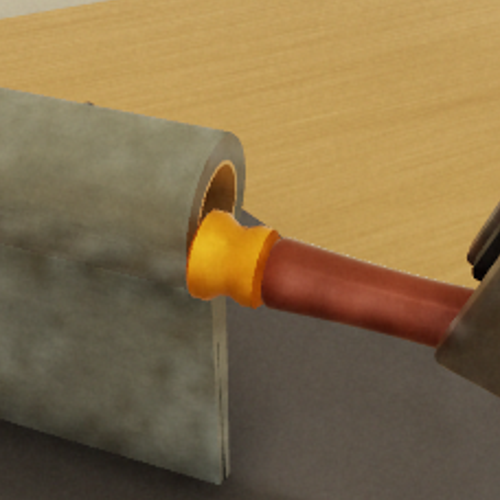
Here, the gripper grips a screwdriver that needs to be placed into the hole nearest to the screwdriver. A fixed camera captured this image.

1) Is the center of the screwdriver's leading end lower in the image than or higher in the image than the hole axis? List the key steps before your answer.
Leading end at (201, 252), hole at (217, 212)
Gap along the axis ≈ 1.4 mm
Pushed straight in, it lands at (191, 250)
Its miss has a component of 42.1 px toward the bottom of the picture
Scale that way ≈ 7.54 px/mm
Offset = 42.1 / 7.54 = 5.6 mm
Answer: lower

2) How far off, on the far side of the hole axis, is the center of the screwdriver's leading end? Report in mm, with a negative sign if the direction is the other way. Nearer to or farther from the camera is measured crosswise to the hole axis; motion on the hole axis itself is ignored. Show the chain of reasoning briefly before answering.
Leading end at (201, 252), hole at (217, 212)
Gap along the axis ≈ 1.4 mm
Pushed straight in, it lands at (191, 250)
Its miss has a component of 17.4 px nearer to the camera
Scale that way ≈ 2.39 px/mm
Offset = 17.4 / 2.39 = 7.3 mm
Answer: -7.3

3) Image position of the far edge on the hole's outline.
(231, 216)

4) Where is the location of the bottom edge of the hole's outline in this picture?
(206, 260)

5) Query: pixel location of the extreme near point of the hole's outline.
(202, 208)

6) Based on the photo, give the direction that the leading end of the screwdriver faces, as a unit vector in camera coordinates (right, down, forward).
[-0.93, -0.23, 0.27]
